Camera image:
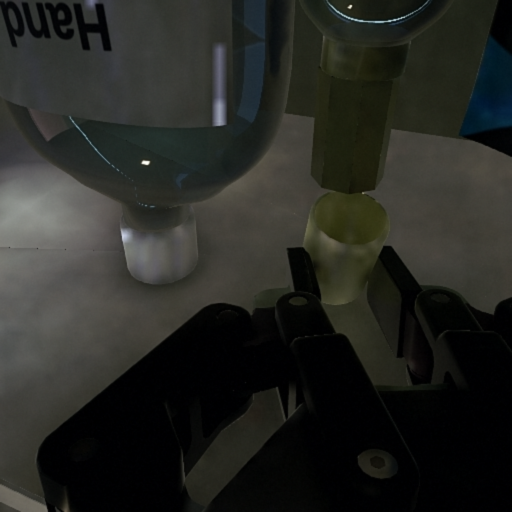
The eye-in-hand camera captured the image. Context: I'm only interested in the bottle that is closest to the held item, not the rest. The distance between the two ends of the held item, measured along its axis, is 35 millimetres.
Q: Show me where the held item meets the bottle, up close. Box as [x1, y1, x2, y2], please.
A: [260, 120, 490, 350]
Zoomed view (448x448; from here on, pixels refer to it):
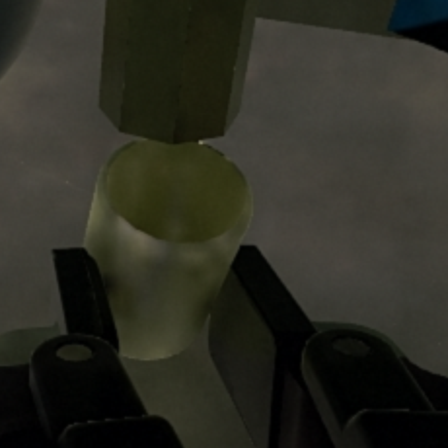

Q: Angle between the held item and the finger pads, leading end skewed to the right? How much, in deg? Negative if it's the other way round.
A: 2

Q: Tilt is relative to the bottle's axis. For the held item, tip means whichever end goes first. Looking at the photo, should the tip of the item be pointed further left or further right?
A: It should be pointed further left.

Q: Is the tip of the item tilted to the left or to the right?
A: The tip is tilted to the right.

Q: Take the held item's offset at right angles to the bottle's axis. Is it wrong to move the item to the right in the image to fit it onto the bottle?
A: Yes

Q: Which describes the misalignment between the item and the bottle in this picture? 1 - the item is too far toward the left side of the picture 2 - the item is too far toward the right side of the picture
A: 2

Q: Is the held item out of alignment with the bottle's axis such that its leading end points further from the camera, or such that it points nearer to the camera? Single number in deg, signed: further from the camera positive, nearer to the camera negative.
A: -16

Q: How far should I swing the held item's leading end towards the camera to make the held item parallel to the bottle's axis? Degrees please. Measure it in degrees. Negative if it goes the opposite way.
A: -16
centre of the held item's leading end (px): (176, 187)
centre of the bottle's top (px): (168, 109)
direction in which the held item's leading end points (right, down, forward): [0.03, -0.59, -0.81]
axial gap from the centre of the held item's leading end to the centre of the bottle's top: 1.36 cm
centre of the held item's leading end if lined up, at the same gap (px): (159, 186)
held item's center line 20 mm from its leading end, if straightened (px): (163, 286)
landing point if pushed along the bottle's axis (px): (186, 110)
